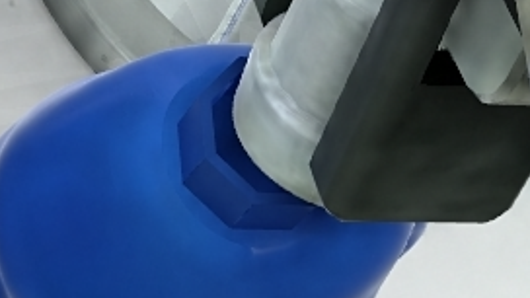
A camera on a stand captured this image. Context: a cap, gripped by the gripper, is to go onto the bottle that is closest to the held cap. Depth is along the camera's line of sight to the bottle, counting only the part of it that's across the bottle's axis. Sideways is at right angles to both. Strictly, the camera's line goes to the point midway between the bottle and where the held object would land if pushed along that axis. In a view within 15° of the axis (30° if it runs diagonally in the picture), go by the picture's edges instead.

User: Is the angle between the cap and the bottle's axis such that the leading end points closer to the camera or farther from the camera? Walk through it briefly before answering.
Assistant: Leading end at (337, 135)
10 mm back along its center line: (365, 71)
If it were straight, that would be at (373, 99)
The difference has a component of 19.6 px farther from the camera
At about 7.57 px/mm, that's 19.6 / 7.57 = 2.6 mm
Its upper end leans asin(2.6 / 10) = 15° that way, so its leading end points closer to the camera
=> closer
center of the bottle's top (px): (277, 130)
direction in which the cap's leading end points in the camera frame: [-0.31, 0.70, 0.65]
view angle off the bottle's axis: 32°
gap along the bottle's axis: 6.3 mm
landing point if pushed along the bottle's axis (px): (317, 156)
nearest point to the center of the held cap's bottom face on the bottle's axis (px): (297, 108)
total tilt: 22°
